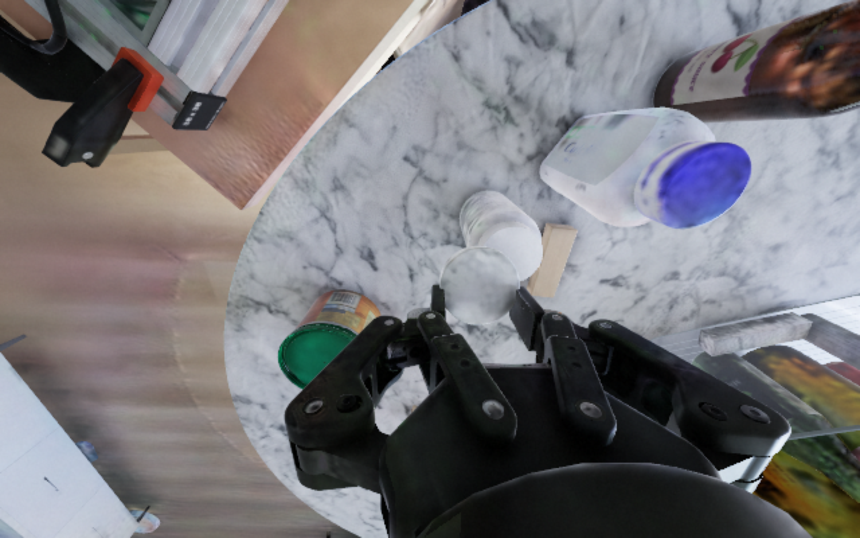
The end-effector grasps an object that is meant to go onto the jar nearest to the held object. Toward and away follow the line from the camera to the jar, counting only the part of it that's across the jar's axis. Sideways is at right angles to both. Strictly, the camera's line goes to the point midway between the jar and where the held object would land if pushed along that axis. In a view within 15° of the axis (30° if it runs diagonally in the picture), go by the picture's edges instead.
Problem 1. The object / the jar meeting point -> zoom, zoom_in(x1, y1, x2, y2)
zoom_in(350, 140, 590, 380)
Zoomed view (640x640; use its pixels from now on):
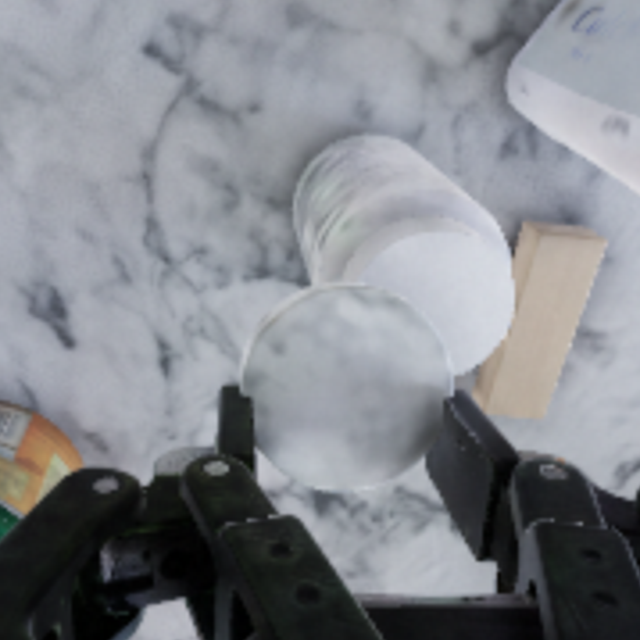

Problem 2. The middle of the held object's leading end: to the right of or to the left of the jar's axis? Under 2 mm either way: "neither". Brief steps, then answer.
Leading end at (337, 379), jar at (430, 310)
Gap along the axis ≈ 13.8 mm
Pushed straight on, it lands at (329, 352)
Its miss has a component of 109.7 px to the left
Scale that way ≈ 4.1 px/mm
Offset = 109.7 / 4.1 = 26.8 mm
Answer: Left

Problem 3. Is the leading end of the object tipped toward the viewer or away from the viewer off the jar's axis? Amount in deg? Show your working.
If it were straight, the object would be seen about 30° from end-on
It's seen about 15° from end-on
Its back end leans 30 - 15 = 15° toward the viewer, so its leading end points away from the viewer
Answer: 15° away

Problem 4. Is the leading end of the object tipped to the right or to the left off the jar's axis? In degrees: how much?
9° left
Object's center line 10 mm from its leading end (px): (345, 387)
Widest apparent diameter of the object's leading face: 200 px
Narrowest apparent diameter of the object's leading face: 189 px
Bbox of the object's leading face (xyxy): [238, 281, 435, 473]
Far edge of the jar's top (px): (457, 375)
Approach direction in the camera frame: [0.01, -0.44, 0.90]
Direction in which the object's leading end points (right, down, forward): [-0.01, -0.13, 0.99]
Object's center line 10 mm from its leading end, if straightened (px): (343, 401)
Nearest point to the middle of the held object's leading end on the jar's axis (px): (446, 334)
